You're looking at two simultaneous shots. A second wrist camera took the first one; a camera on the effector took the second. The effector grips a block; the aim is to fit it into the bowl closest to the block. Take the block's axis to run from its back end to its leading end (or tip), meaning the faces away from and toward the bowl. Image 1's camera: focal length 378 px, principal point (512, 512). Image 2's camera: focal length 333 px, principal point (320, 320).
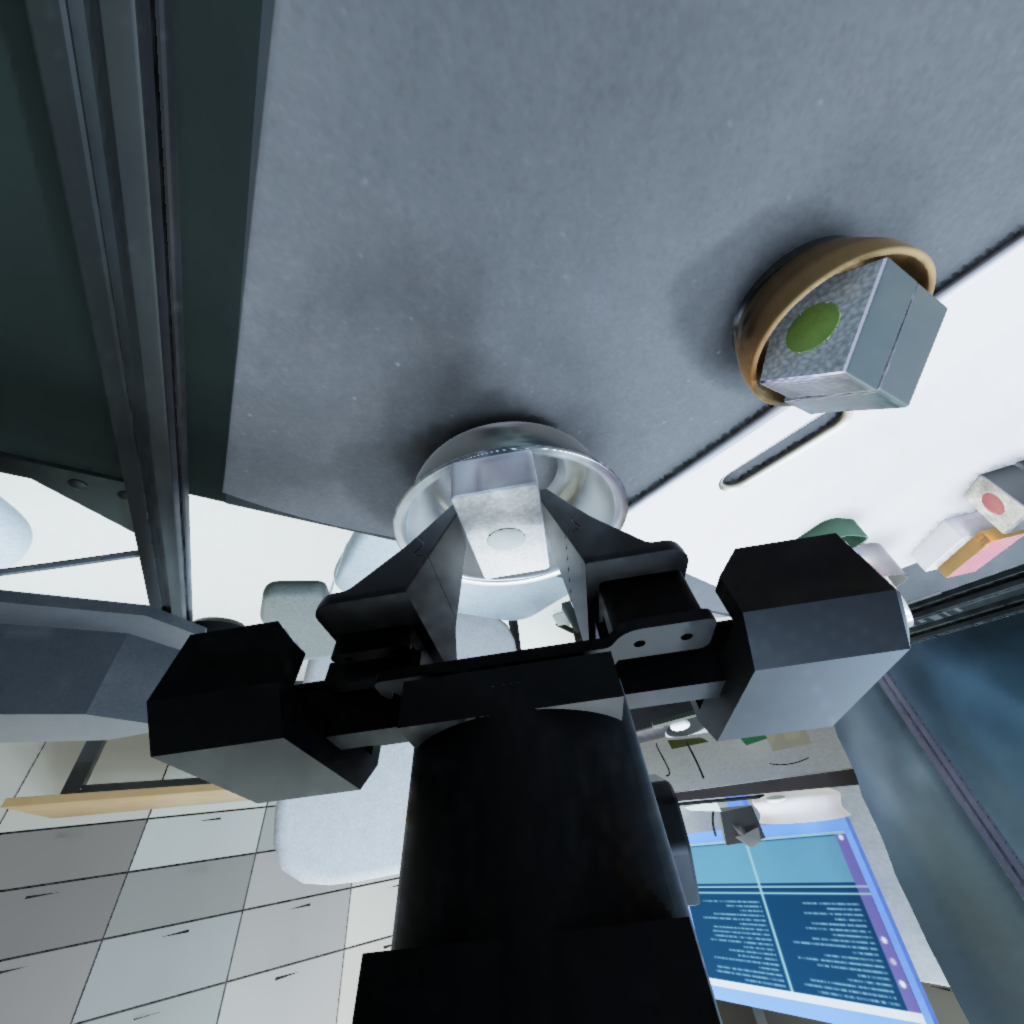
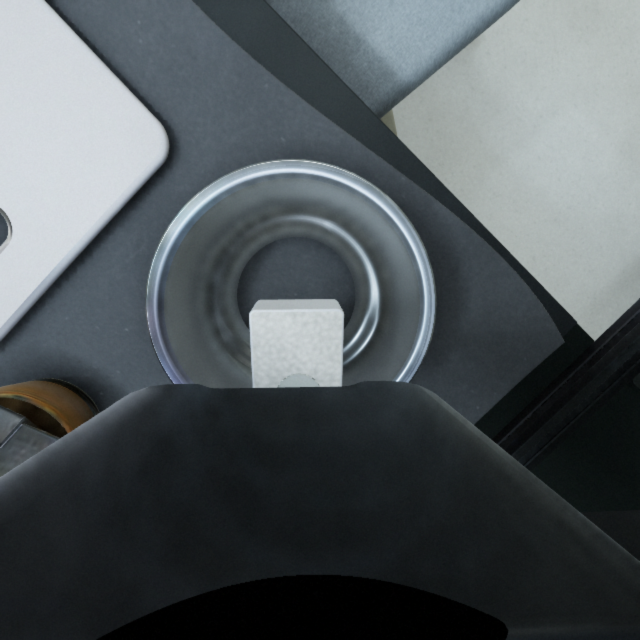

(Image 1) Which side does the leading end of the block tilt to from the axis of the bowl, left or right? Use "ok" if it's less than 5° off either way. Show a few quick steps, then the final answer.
Leading end at (503, 505)
20 mm back along its center line: (507, 537)
If it were straight, that would be at (507, 537)
The difference has a component of 0.2 px left
At about 2.11 px/mm, that's 0.2 / 2.11 = 0.1 mm
Its back end leans asin(0.1 / 20) = 0° that way
So: ok
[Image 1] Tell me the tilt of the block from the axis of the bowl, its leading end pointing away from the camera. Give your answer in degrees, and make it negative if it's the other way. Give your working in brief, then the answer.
If it were straight, the block would be seen about 51° from end-on
It's seen about 51° from end-on
Its back end leans 51 - 51 = 0°
So: 0
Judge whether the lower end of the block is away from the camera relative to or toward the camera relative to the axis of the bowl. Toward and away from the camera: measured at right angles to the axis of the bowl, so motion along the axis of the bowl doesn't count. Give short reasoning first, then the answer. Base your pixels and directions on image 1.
Image 1: leading end at (503, 505), bowl at (511, 531)
Image 2: leading end at (298, 373), bowl at (295, 317)
Let g be the gap along the axis, d the offset away from image 1's camera, and s the offset to the right in image 1
s ≈ -2.7 mm
In image 1 it looks -13.7 mm out along the axis: 0.82 g + 0.57 d = -13.7
In image 2 it looks 26.1 mm out along the axis: 0.24 g - 0.97 d = 26.1
Solving: g = 1.7 mm, d = -26.5 mm
So: toward
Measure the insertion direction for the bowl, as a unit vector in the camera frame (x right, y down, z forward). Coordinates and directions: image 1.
[-0.11, -0.78, 0.61]
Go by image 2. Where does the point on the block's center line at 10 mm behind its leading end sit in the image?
(297, 383)
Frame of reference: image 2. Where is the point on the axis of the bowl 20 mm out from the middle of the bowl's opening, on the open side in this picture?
(295, 329)
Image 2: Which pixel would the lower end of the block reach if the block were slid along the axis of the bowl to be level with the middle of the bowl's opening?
(298, 372)
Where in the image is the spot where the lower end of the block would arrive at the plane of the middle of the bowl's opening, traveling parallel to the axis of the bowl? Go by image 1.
(503, 502)
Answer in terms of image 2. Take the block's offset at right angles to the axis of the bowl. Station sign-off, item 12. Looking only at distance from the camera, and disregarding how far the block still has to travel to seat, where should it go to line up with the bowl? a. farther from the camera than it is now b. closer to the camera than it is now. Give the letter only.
b
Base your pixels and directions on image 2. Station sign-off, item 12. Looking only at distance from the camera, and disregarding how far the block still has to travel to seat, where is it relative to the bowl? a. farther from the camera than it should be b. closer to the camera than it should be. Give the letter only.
a
